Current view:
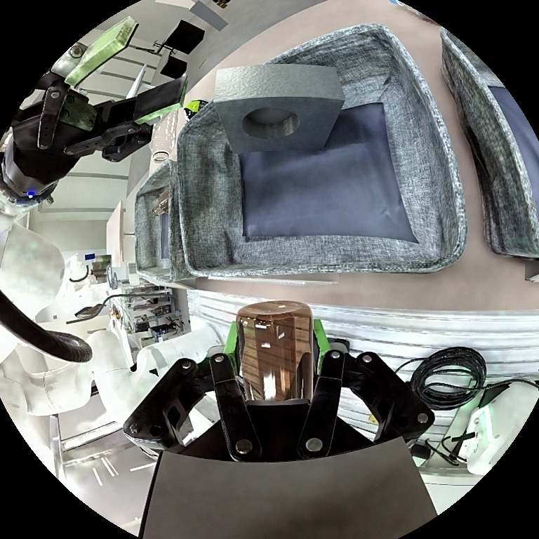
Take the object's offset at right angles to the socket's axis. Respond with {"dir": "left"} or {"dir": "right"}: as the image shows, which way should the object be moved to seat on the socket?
{"dir": "right"}
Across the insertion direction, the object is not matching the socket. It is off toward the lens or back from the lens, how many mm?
Toward the lens, 30.3 mm.
